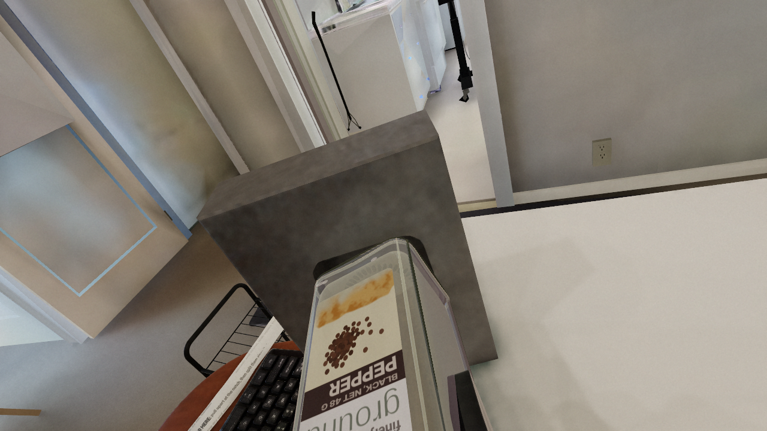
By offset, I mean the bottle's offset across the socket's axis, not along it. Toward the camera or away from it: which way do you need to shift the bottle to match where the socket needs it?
Away

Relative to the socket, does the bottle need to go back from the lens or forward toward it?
Back from the lens, 7 mm.

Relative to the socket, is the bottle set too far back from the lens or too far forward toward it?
Too far forward toward the lens, 7 mm.

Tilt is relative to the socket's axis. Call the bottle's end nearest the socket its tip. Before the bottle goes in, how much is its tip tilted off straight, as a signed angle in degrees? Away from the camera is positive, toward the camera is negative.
+3°

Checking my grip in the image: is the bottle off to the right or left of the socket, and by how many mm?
Right, 1 mm

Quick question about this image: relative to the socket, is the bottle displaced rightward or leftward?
It's displaced rightward.

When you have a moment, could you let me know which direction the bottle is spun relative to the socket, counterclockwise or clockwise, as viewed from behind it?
Counterclockwise
